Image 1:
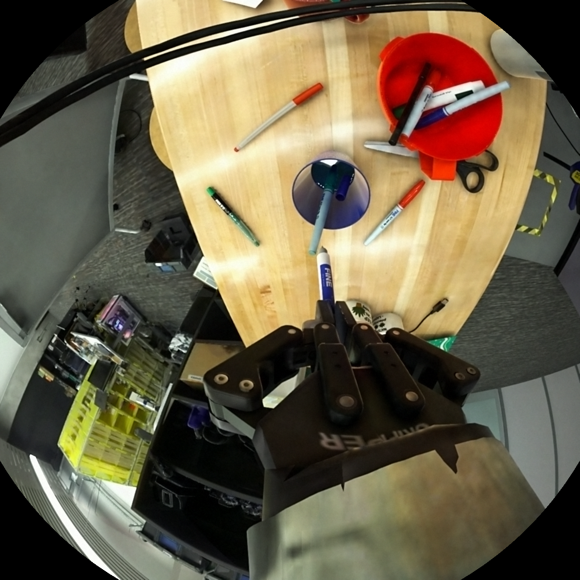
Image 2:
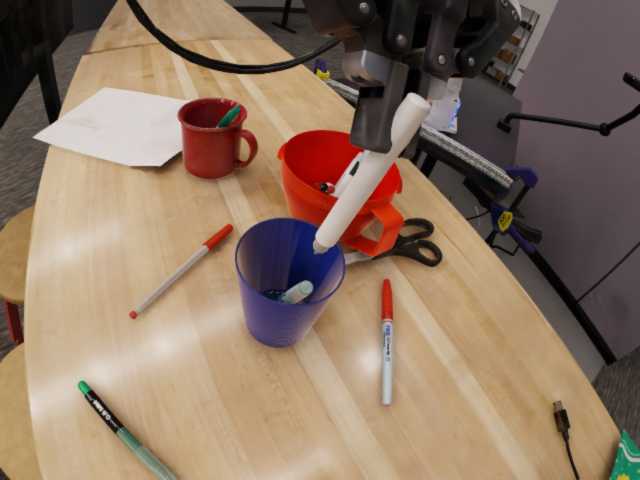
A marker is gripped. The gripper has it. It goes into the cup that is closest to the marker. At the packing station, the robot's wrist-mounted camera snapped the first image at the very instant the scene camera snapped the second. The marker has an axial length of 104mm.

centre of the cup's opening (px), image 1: (330, 196)
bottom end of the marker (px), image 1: (322, 246)
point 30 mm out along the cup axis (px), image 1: (329, 208)
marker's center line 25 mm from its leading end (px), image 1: (324, 265)
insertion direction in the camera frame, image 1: [0.18, -0.71, 0.68]
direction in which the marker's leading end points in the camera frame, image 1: [0.02, -0.80, 0.60]
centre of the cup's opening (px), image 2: (291, 257)
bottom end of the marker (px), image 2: (314, 254)
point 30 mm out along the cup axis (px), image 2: (298, 229)
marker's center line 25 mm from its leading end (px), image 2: (333, 227)
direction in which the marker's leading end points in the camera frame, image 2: [-0.39, 0.58, 0.72]
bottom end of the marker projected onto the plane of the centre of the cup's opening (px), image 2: (301, 295)
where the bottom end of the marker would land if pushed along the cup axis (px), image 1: (324, 223)
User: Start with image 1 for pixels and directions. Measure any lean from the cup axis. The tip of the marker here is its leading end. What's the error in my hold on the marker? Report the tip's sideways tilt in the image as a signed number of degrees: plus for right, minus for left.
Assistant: -9°
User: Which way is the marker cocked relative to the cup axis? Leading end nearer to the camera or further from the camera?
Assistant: nearer
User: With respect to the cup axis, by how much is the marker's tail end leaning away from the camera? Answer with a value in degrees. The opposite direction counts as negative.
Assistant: 7
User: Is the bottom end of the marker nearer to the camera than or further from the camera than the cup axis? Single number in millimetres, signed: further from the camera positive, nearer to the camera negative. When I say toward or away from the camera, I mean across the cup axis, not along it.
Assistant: 32.8
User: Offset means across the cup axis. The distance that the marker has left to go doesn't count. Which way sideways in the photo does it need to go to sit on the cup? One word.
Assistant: right
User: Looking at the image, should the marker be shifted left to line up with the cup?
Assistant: No
